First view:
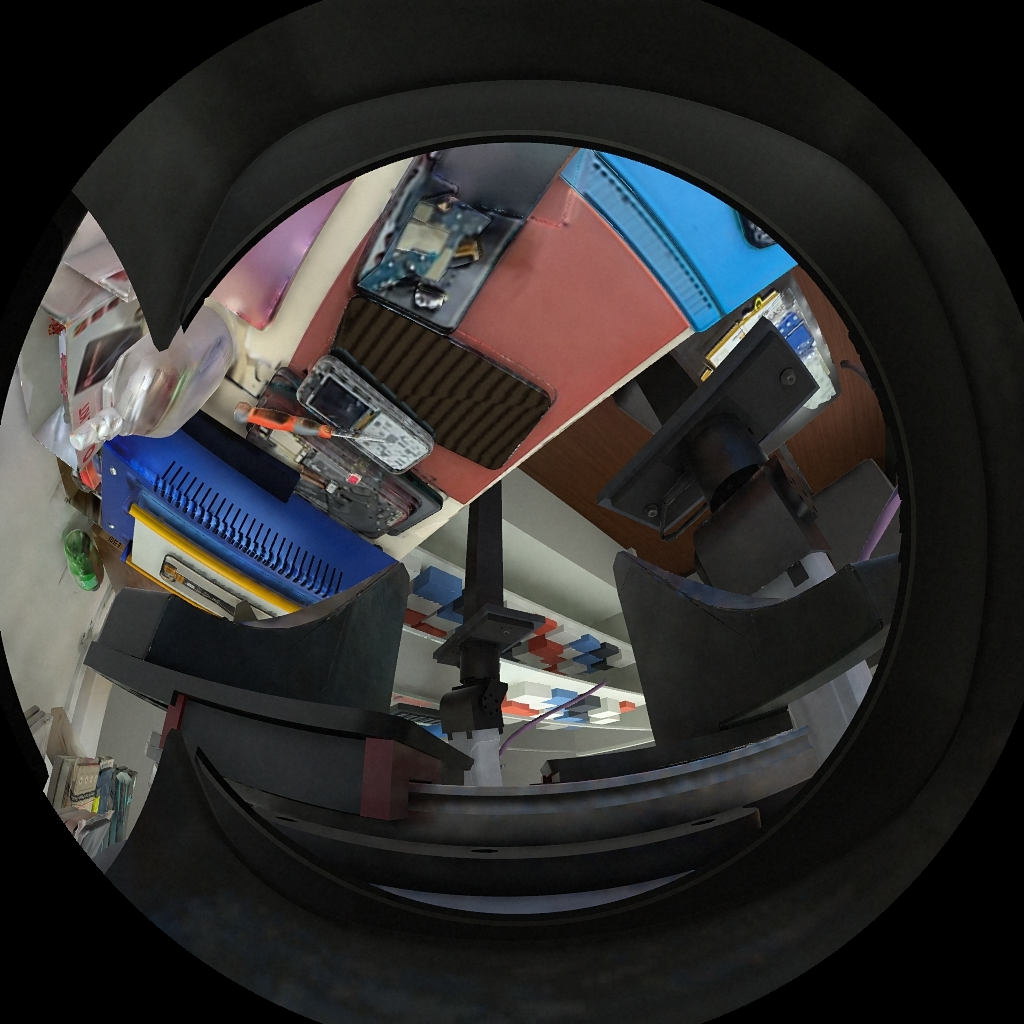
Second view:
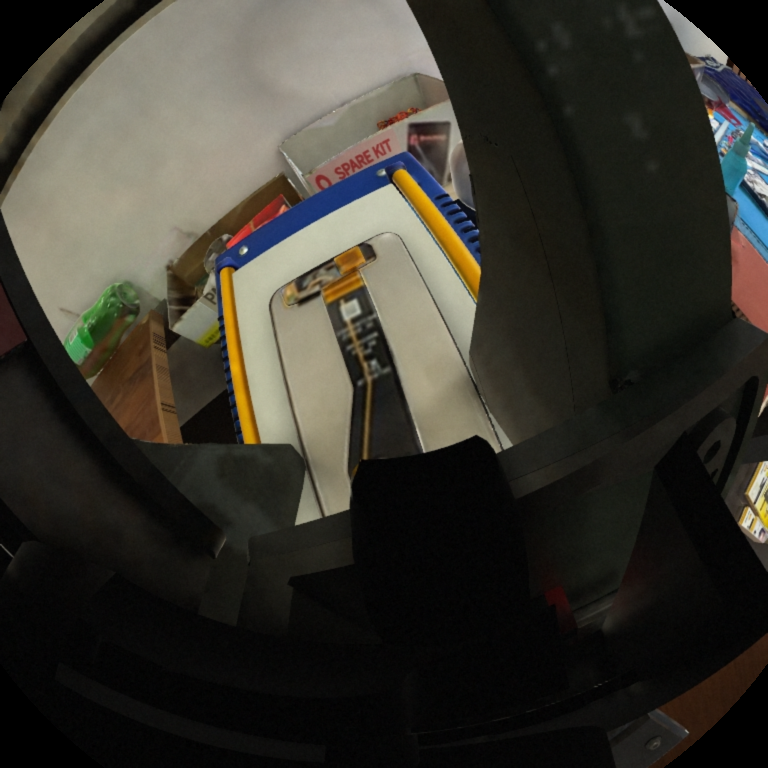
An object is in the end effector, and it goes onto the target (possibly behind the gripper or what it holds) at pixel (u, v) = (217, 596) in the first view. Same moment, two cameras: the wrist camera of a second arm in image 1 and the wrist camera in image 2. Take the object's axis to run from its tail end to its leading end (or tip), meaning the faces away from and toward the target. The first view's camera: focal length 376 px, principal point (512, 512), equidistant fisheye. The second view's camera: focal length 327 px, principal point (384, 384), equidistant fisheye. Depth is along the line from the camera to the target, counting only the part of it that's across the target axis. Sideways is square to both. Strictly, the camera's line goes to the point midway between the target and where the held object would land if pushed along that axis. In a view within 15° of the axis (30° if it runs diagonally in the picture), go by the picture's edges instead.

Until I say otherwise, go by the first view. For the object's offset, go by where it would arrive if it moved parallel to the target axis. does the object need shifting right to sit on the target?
no
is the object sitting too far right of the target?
yes
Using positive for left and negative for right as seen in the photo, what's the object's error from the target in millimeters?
-15.2 mm
